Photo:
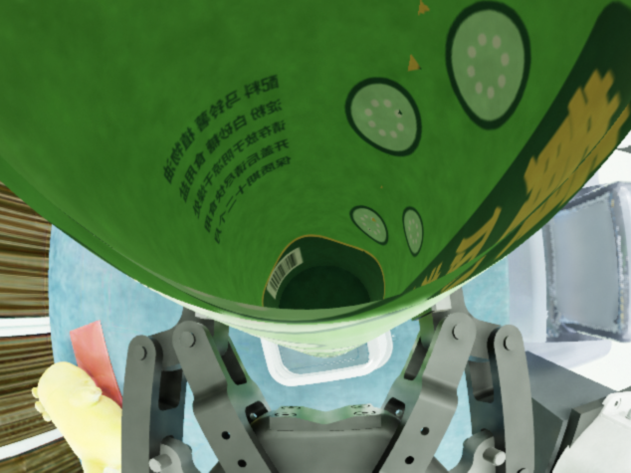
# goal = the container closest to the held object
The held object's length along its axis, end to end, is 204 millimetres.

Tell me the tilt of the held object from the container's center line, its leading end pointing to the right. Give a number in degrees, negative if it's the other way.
-7.5
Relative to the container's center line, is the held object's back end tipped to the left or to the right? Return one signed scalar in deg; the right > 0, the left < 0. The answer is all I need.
7.5
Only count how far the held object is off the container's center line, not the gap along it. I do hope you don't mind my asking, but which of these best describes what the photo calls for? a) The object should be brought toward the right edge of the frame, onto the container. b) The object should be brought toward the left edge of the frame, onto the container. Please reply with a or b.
b
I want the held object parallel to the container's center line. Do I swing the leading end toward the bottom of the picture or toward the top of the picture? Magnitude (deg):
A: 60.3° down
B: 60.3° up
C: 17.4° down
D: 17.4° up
D
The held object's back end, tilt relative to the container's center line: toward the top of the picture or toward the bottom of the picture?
up
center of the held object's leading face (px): x=325, y=310
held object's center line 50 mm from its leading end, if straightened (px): x=310, y=322
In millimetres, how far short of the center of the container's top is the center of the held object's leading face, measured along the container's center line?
Unclear when looking along the axis: roughly 6 to 28 mm. A look from the side would help.
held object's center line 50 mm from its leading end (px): x=324, y=293
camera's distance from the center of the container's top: 21.3 cm
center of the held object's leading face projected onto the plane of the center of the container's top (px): x=328, y=307
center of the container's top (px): x=308, y=310
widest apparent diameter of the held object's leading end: 95 px
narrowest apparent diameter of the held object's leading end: 92 px
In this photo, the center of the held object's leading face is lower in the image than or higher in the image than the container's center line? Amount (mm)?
higher, 2 mm
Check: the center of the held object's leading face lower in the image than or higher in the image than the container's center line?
higher
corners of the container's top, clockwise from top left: x=243, y=251, x=345, y=224, x=378, y=369, x=274, y=385
